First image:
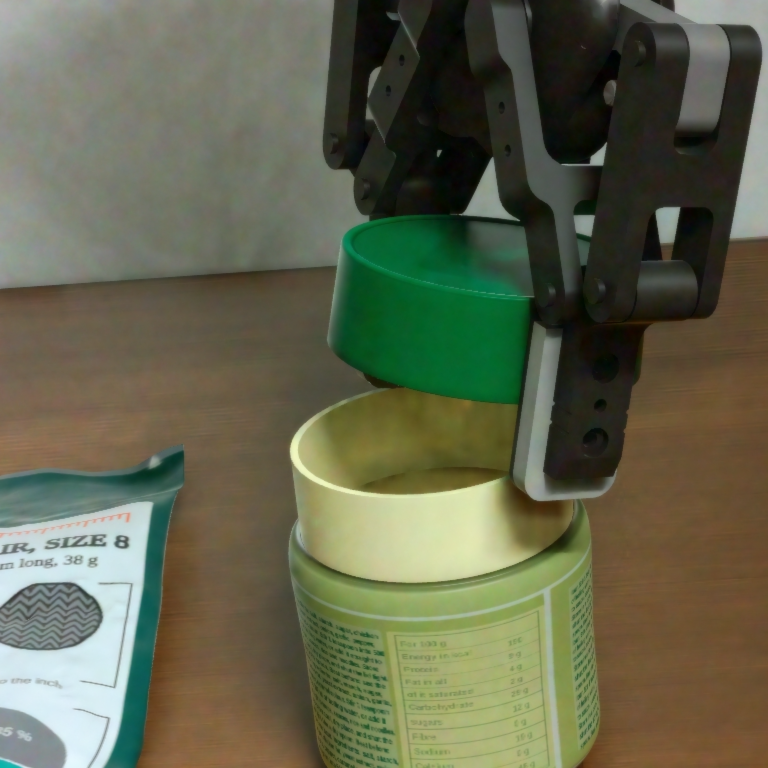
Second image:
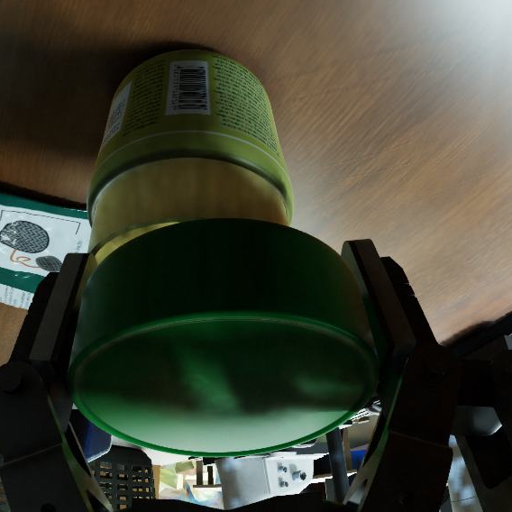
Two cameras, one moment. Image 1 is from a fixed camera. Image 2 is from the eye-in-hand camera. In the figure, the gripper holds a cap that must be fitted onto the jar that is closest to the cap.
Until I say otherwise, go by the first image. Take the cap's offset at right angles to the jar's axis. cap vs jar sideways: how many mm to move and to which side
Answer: 14.0 mm, left
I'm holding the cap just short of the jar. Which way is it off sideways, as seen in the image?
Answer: Right.
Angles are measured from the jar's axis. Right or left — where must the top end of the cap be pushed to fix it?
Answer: It must be pushed to the left.
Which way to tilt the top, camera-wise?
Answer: Toward the camera.
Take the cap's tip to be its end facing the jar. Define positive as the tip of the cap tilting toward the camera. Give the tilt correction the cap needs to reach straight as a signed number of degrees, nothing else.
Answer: -6
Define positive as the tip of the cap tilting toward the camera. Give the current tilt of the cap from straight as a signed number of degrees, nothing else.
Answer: 6
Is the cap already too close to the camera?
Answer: Yes
